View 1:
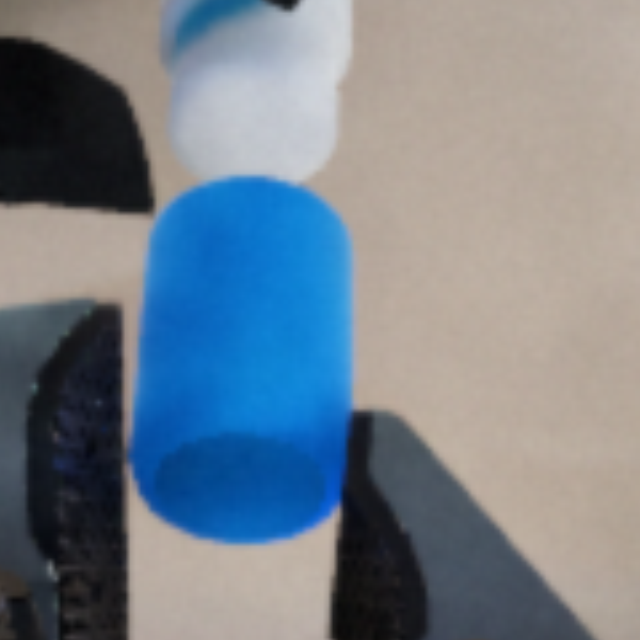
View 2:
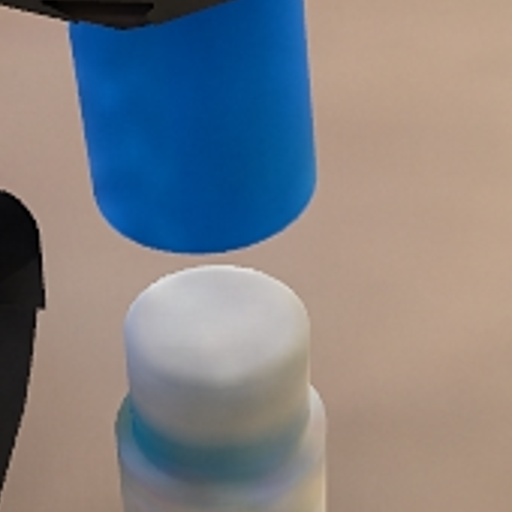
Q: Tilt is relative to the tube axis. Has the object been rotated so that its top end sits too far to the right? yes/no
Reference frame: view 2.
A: no
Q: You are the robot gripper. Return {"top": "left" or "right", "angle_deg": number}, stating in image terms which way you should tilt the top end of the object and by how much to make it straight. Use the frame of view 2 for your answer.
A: {"top": "right", "angle_deg": 3}
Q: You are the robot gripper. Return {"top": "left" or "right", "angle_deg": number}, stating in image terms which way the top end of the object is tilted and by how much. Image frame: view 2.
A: {"top": "left", "angle_deg": 3}
